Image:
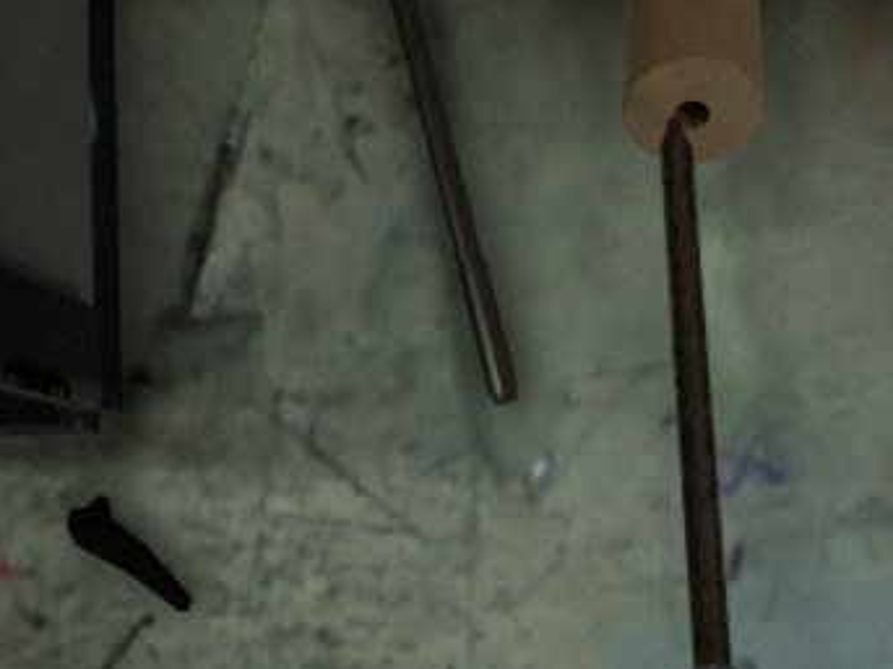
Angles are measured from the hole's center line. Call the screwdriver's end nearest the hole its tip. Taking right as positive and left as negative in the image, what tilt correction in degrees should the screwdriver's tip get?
3°
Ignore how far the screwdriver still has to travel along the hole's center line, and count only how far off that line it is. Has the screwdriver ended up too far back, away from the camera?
No
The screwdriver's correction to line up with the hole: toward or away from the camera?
Away
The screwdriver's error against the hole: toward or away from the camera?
Toward
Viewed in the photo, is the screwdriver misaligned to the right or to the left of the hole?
Left
